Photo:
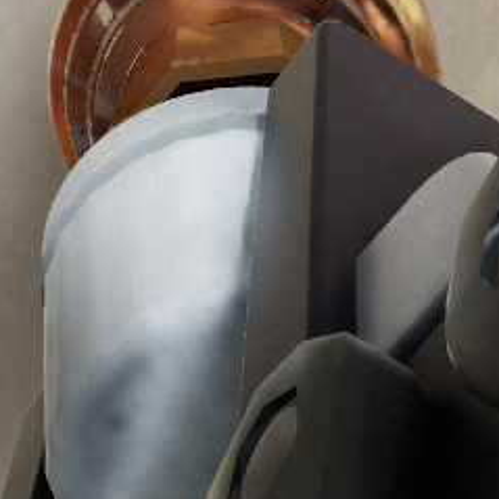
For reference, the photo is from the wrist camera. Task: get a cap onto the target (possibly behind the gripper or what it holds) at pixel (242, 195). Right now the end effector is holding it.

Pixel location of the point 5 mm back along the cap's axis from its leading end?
(247, 301)
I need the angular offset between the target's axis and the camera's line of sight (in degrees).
17
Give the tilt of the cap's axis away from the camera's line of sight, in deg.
40
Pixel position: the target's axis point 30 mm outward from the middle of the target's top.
(245, 337)
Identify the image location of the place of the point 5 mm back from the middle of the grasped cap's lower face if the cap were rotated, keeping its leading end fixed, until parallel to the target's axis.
(242, 277)
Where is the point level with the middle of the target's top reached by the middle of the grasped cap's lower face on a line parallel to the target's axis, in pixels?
(240, 194)
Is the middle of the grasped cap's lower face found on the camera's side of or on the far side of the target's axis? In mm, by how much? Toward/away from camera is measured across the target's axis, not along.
0.0 mm
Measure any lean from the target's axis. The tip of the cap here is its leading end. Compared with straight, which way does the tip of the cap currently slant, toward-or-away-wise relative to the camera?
Toward the camera
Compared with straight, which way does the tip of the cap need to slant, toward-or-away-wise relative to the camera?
Away from the camera
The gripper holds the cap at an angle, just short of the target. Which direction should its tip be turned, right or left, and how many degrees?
Right, 4 degrees
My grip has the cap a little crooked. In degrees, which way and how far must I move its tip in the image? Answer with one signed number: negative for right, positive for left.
-4°
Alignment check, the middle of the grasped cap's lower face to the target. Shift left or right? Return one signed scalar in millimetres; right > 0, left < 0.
0.1
